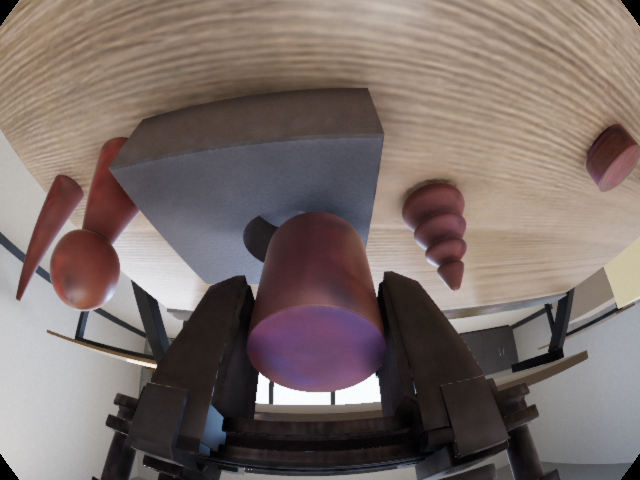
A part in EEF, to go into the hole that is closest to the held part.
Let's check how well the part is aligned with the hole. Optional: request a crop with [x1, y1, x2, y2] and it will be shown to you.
[180, 130, 480, 430]
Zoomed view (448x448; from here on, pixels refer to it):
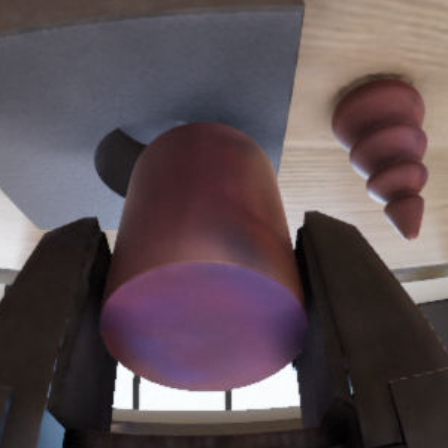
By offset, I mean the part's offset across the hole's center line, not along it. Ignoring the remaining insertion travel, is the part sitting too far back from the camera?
No.
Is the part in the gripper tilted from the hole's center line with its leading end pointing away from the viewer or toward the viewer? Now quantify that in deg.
24° away
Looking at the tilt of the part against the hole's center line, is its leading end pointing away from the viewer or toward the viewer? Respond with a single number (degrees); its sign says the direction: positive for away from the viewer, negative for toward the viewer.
24
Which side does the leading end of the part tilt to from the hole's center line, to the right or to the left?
right
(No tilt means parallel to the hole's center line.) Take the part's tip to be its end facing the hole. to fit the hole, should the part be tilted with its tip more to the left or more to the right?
left
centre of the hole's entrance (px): (165, 171)
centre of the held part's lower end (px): (203, 197)
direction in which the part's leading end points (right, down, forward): [0.00, -0.54, 0.84]
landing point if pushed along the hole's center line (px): (203, 151)
